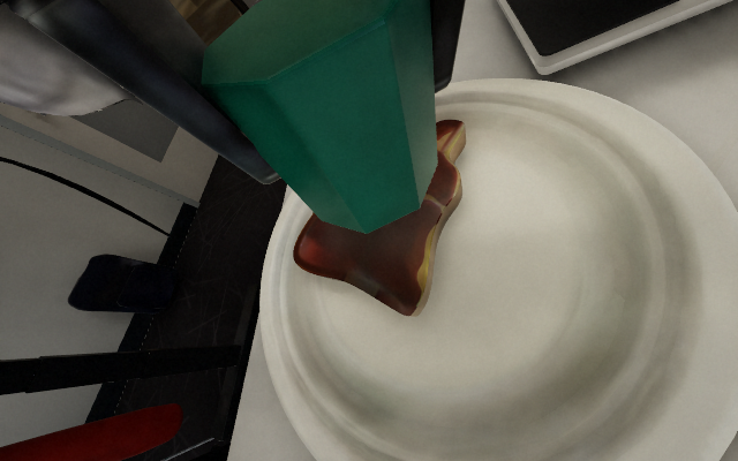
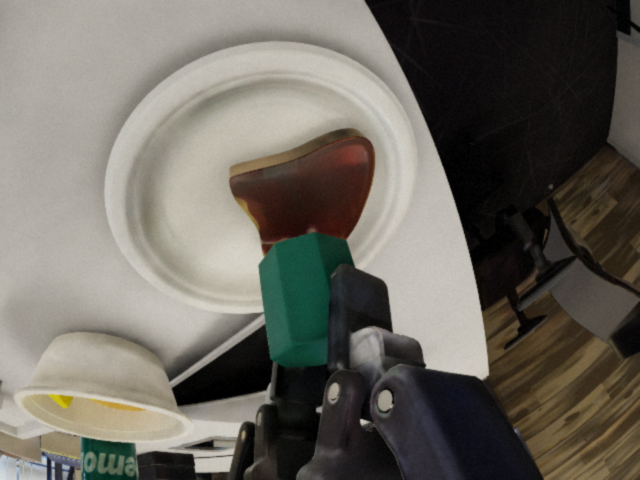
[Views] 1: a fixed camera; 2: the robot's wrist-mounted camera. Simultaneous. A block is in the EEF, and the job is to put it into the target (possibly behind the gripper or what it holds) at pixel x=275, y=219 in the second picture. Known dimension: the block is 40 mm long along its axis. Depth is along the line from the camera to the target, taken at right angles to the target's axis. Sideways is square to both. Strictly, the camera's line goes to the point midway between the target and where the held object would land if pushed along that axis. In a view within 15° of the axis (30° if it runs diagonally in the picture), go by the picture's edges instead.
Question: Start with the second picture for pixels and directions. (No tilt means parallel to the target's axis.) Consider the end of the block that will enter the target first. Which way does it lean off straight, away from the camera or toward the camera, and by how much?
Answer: Toward the camera, 8°

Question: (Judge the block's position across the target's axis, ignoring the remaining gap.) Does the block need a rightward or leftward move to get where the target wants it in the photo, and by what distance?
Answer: Leftward, 6.7 mm

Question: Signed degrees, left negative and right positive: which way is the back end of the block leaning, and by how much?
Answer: -6°

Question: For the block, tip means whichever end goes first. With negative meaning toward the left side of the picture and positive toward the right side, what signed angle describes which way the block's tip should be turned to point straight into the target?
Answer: -6°

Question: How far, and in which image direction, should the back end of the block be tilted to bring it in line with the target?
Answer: 6° to the right

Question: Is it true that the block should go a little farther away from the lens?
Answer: No
